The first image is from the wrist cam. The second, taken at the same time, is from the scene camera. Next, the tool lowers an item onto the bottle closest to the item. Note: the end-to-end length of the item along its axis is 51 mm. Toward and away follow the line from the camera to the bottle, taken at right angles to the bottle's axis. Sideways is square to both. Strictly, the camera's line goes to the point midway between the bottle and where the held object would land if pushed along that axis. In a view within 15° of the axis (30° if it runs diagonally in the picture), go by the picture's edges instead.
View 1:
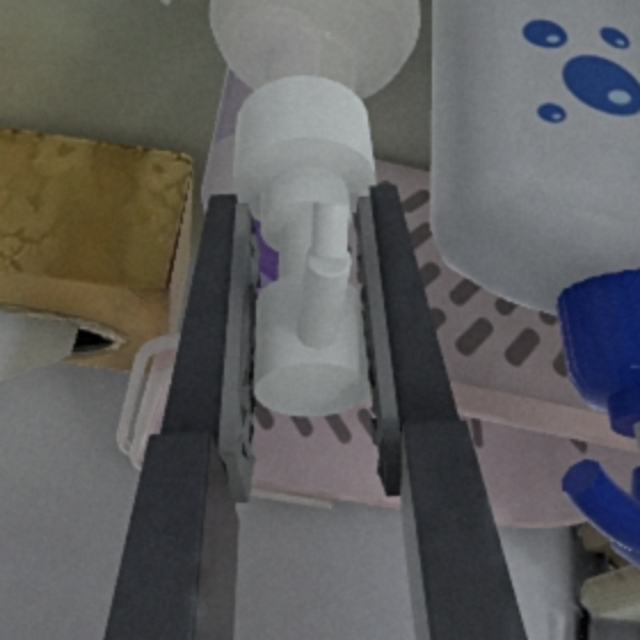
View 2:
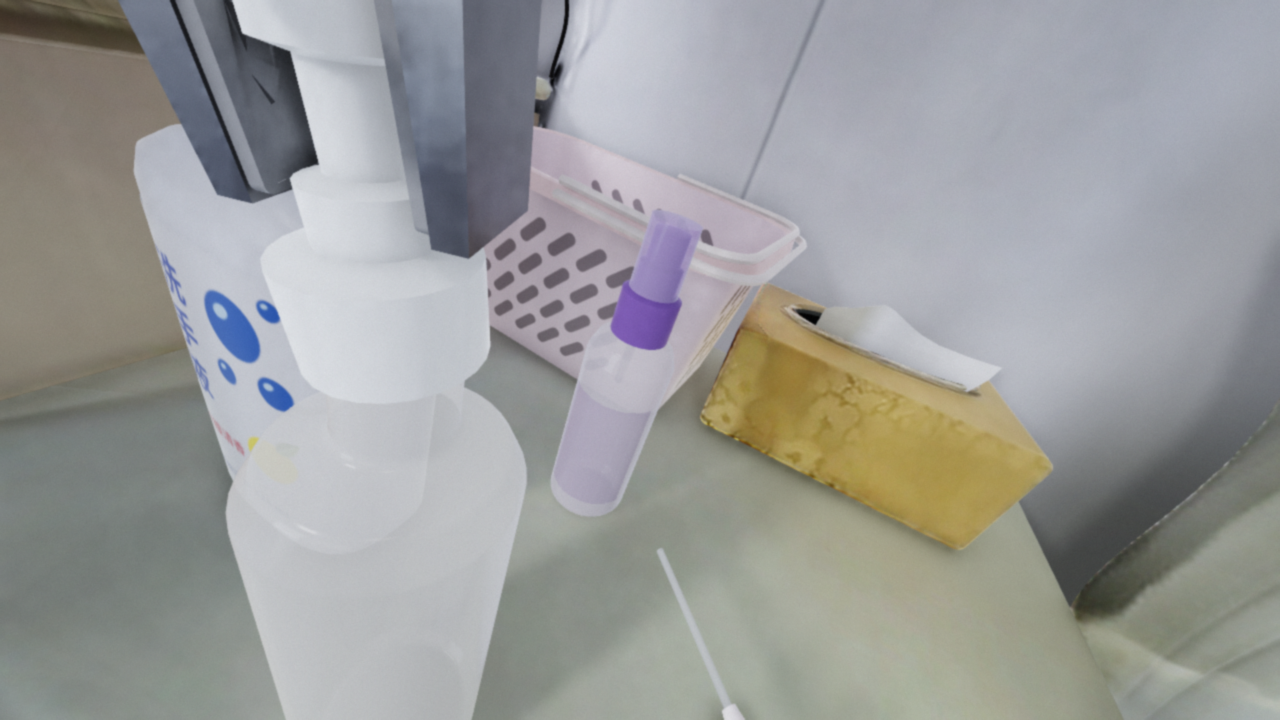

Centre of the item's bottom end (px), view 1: [302, 123]
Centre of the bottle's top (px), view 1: [309, 67]
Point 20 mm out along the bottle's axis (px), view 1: [301, 147]
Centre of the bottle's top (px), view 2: [398, 419]
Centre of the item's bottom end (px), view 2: [402, 348]
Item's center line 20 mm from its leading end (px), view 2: [371, 219]
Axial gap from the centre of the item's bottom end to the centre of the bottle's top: 14.1 mm
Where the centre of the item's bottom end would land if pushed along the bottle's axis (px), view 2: [401, 419]
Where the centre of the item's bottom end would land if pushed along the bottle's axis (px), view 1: [307, 68]

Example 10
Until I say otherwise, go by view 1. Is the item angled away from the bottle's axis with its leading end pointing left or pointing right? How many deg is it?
6° left

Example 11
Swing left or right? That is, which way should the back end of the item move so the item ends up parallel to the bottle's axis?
Left

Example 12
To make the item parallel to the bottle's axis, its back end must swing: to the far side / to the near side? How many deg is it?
9° to the far side

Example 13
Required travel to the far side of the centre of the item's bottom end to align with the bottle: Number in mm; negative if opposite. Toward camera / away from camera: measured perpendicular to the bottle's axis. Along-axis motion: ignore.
-0.4
